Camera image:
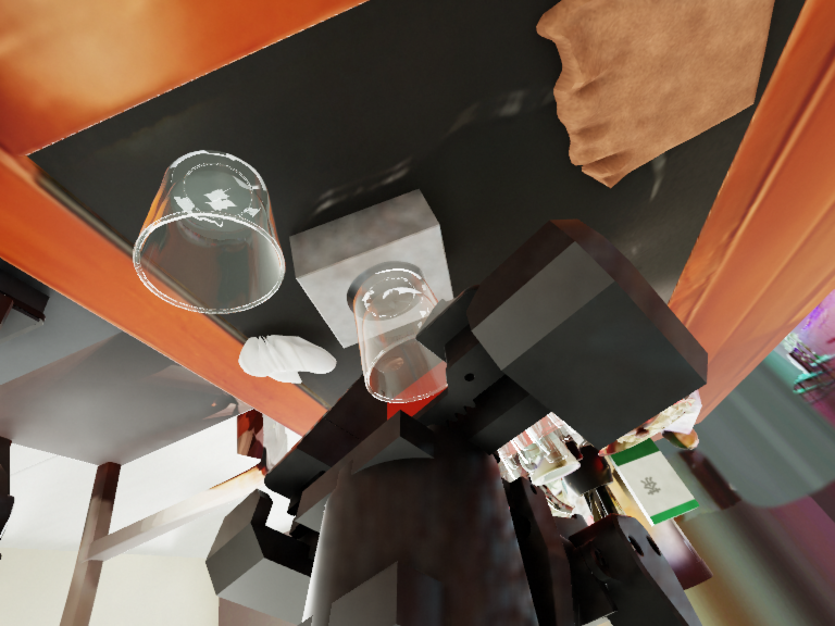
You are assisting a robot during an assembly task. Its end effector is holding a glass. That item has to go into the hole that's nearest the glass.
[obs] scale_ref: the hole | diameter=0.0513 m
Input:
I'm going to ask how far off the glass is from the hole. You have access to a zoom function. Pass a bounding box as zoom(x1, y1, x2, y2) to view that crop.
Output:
zoom(310, 250, 500, 440)
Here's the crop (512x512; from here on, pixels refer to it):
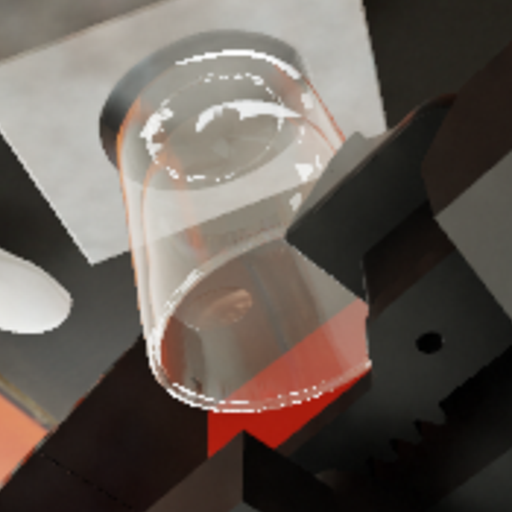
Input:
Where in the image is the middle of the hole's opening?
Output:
[208, 116]
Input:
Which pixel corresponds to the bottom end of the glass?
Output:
[215, 127]
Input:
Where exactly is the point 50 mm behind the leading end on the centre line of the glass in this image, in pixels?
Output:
[281, 293]
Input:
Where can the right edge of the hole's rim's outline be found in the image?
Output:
[314, 78]
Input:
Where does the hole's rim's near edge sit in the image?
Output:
[180, 38]
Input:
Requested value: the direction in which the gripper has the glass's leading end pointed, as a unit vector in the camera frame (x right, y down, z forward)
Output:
[-0.31, -0.67, 0.67]
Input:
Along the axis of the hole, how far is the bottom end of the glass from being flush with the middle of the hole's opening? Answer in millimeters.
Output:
4 mm
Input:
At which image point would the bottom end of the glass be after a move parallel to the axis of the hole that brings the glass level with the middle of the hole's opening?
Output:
[210, 114]
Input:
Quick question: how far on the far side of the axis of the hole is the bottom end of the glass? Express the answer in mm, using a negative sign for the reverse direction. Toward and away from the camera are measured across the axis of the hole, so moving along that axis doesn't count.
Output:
0
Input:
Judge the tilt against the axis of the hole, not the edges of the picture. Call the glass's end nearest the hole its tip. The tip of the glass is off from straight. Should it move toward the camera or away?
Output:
toward
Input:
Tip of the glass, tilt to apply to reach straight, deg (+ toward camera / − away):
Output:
5°
